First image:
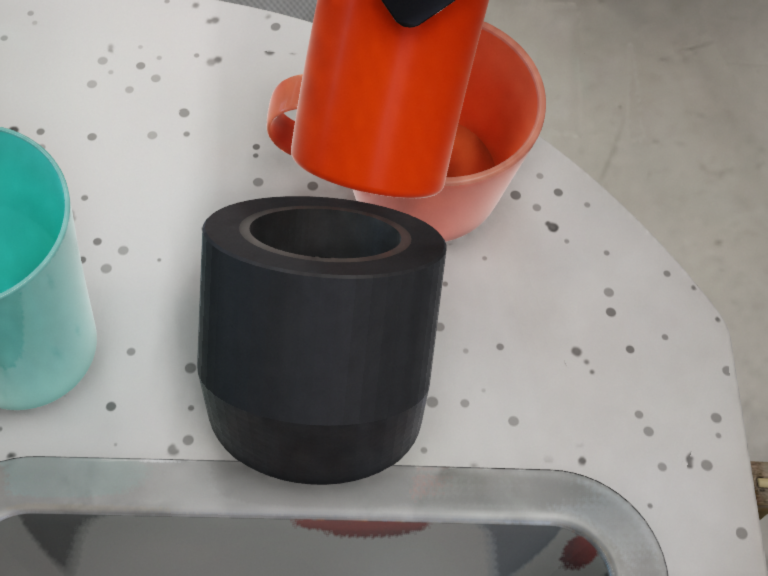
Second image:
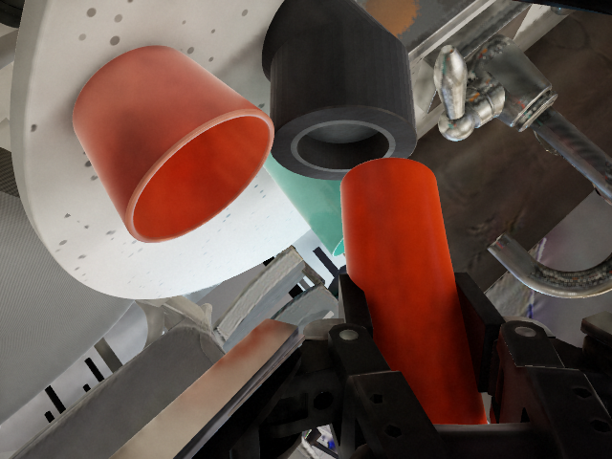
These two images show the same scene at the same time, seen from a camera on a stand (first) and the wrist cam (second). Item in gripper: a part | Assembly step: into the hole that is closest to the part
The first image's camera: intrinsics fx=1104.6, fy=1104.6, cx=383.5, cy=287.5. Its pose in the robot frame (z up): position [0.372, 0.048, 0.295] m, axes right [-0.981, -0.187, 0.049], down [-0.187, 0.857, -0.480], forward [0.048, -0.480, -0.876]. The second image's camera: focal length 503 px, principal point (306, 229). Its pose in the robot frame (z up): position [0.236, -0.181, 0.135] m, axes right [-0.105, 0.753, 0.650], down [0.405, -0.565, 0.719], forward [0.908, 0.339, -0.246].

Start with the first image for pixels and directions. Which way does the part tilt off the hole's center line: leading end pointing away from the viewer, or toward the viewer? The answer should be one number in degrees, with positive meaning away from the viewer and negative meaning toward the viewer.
-1
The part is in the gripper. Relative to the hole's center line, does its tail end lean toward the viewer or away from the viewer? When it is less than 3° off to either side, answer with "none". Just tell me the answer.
none
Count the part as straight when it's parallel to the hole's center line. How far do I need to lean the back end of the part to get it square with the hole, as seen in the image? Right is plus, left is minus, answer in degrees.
-8°
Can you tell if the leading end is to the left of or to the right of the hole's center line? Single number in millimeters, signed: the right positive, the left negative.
8
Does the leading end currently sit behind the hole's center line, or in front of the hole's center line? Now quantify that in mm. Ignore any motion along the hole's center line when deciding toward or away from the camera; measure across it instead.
in front, 15 mm
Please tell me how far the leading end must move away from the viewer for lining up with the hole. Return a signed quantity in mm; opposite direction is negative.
15
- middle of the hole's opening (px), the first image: (325, 231)
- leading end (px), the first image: (366, 174)
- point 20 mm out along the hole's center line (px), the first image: (332, 149)
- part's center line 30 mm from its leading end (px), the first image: (398, 36)
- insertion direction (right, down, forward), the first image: [-0.10, 0.93, 0.36]
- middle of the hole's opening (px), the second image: (342, 148)
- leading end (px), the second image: (387, 183)
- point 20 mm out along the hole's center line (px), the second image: (344, 195)
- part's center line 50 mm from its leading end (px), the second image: (397, 316)
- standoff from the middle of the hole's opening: 19 mm
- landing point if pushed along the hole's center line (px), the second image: (384, 137)
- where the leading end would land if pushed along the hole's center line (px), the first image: (358, 256)
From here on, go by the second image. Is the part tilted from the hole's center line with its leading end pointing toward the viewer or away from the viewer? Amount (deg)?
away, 8°
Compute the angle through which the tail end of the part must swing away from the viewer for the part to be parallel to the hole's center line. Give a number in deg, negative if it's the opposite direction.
8
